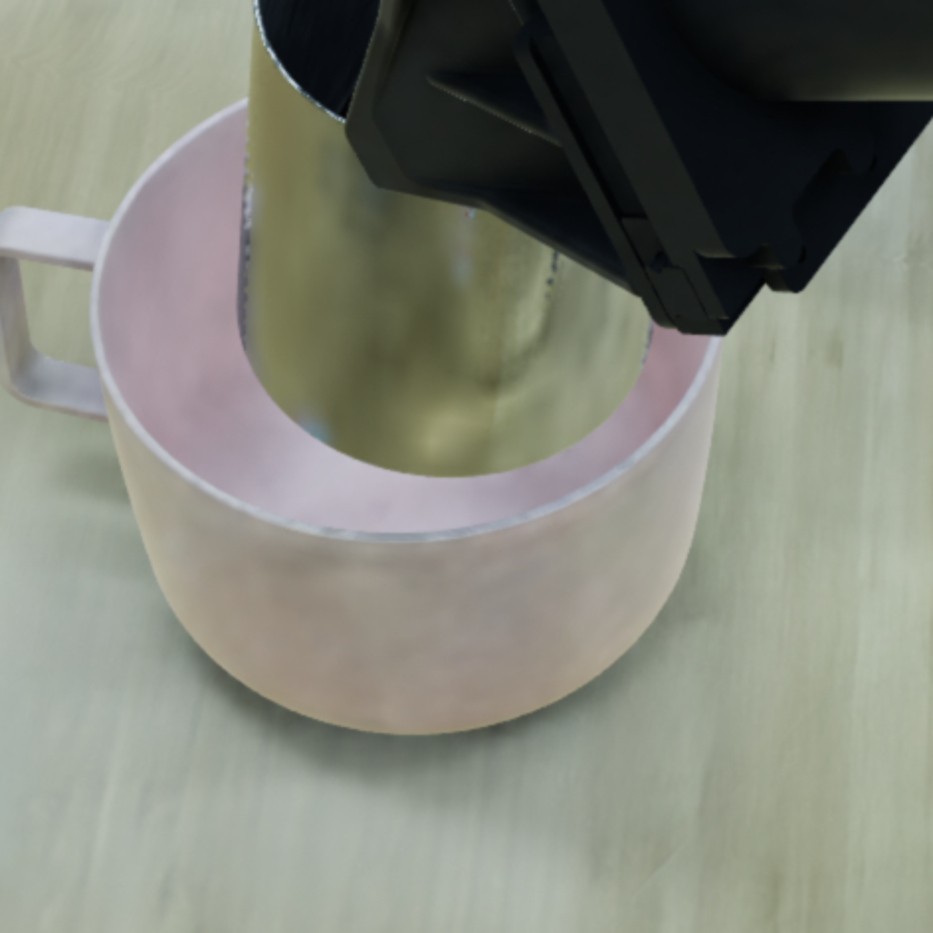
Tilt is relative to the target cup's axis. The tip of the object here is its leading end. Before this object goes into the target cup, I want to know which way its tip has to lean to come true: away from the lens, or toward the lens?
Toward the lens
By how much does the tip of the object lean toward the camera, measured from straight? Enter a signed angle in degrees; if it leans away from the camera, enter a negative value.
-3°
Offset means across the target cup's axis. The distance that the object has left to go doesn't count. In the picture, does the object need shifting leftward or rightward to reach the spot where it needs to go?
It needs shifting leftward.
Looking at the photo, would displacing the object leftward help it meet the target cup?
Yes
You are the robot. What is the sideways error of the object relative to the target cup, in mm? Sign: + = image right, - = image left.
+6.3 mm
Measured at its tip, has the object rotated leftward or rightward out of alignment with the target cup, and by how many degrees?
Leftward, 3°
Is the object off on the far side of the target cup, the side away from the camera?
No
